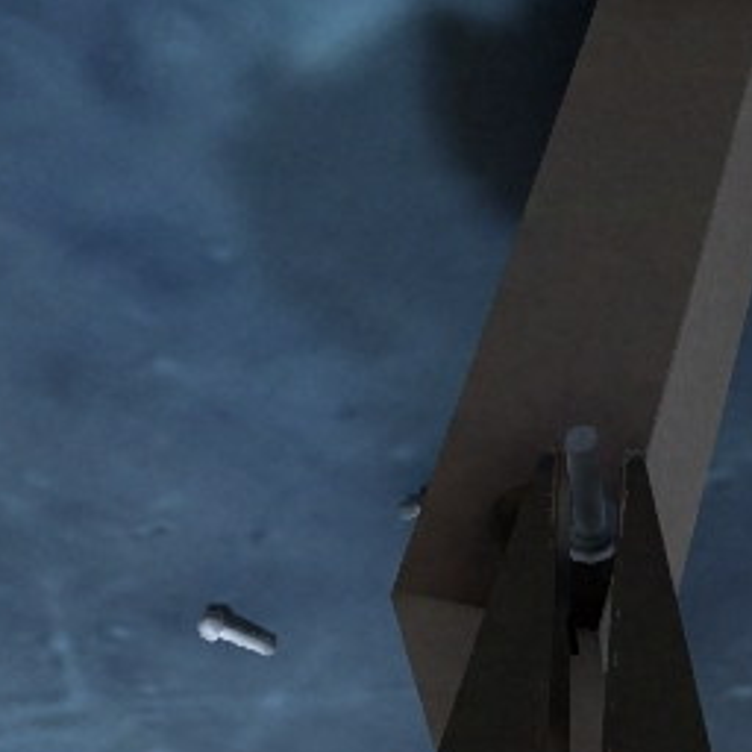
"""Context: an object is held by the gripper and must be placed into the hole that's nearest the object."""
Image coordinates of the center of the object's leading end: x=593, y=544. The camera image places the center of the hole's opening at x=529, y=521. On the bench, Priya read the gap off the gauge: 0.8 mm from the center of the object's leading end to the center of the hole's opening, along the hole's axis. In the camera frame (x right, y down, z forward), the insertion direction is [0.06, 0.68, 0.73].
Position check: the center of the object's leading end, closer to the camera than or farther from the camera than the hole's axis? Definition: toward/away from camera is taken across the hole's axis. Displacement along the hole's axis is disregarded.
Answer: Closer
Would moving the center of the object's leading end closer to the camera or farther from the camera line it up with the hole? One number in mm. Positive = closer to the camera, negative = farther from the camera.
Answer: -3.0
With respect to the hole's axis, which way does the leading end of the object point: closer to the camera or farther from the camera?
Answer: Closer
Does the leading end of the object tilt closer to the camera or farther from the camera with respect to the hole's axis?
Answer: Closer
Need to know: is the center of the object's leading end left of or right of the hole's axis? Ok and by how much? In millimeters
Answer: Right, 4.0 mm
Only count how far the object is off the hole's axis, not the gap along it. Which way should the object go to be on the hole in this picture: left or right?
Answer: left
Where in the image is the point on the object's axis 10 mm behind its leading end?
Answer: x=582, y=452
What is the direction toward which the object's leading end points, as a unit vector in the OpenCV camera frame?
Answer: [0.06, 0.75, 0.66]
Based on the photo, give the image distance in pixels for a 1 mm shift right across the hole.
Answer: 14.6
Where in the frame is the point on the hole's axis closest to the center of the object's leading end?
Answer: x=528, y=515
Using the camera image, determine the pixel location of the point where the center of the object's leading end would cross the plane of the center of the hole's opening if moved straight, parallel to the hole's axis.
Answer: x=594, y=550
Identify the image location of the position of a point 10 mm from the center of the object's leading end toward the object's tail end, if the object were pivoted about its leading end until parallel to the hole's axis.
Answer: x=582, y=465
